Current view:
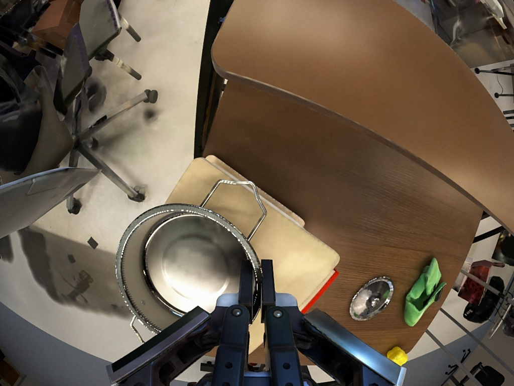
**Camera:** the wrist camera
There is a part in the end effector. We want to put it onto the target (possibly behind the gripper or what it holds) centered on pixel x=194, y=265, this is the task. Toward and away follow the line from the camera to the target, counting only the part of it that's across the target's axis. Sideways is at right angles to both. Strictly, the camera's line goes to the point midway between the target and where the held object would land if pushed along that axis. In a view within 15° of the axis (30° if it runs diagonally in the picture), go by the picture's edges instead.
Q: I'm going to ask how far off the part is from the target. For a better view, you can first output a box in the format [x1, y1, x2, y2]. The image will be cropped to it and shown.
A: [100, 76, 410, 386]
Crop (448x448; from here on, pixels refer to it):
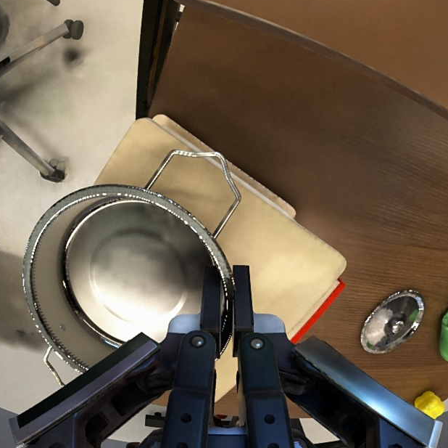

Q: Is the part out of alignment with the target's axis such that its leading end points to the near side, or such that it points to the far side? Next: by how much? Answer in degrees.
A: 9 degrees to the far side

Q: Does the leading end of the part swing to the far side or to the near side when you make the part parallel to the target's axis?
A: near side

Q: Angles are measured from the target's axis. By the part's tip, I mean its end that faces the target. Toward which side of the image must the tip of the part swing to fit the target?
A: Left

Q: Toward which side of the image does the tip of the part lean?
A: Right

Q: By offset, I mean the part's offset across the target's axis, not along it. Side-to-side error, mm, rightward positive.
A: 1.5 mm

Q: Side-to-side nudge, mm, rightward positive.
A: -1.5 mm

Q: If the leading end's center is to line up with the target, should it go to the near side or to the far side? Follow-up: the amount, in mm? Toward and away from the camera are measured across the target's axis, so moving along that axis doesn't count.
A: 5.2 mm to the far side

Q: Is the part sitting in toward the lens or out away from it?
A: in

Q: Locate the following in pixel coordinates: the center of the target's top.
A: (136, 273)

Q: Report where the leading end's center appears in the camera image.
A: (137, 278)

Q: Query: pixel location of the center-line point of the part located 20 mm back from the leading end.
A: (126, 292)

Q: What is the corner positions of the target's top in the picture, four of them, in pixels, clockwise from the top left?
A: (139, 111), (283, 213), (142, 379), (23, 311)

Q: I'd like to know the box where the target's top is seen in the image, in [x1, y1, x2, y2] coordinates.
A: [23, 111, 283, 379]

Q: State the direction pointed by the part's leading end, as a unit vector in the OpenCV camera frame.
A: [-0.01, 0.01, 1.00]

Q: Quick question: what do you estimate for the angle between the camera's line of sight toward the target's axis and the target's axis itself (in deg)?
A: 31

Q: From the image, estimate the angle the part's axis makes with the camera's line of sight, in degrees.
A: 24

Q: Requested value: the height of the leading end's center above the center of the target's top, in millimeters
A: 13.4

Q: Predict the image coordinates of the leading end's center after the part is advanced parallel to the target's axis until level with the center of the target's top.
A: (141, 266)
